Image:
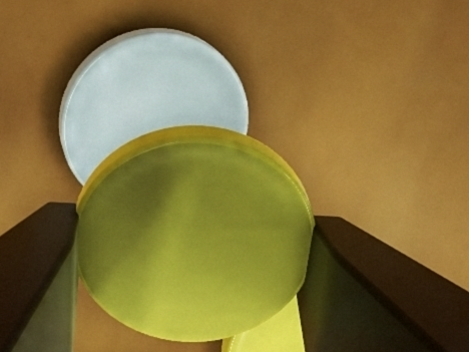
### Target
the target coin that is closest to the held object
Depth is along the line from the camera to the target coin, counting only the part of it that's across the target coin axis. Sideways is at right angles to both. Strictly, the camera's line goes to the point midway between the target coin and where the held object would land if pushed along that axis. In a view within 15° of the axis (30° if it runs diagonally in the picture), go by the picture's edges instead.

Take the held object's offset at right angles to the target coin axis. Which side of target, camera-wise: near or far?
Far.

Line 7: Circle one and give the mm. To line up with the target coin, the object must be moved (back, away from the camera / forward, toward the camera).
Forward, toward the camera, 3 mm

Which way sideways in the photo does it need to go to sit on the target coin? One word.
right

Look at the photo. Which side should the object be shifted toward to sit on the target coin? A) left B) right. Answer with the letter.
B

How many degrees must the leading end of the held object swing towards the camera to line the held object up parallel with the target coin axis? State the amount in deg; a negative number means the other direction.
-1

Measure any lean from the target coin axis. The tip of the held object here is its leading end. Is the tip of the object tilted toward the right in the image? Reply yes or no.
yes
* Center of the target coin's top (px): (156, 126)
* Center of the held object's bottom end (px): (191, 230)
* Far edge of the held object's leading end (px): (242, 315)
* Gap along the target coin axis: 28 mm
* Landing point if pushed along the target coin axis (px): (147, 150)
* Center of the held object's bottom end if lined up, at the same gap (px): (203, 201)
